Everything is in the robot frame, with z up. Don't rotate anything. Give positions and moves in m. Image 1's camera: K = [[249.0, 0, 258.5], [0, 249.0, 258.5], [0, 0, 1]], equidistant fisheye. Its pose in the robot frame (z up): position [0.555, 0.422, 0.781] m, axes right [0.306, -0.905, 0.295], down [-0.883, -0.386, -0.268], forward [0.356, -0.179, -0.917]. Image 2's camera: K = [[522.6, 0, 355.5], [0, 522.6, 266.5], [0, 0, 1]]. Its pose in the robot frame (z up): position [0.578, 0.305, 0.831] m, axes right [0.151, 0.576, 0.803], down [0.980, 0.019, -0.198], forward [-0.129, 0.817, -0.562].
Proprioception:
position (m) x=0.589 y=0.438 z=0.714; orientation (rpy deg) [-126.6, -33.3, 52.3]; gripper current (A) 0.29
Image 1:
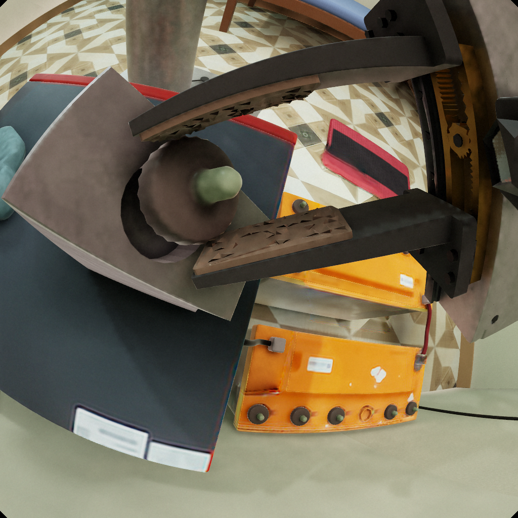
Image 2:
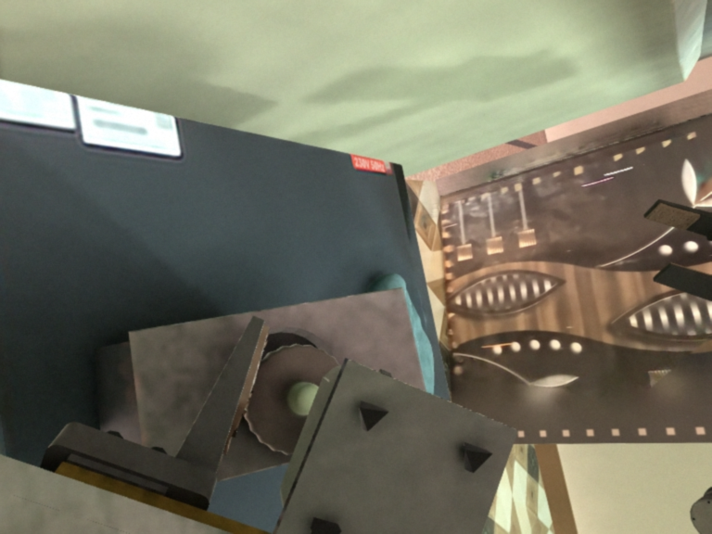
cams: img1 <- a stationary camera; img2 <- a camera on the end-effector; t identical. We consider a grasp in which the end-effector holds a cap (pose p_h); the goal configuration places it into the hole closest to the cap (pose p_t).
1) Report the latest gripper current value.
0.29 A
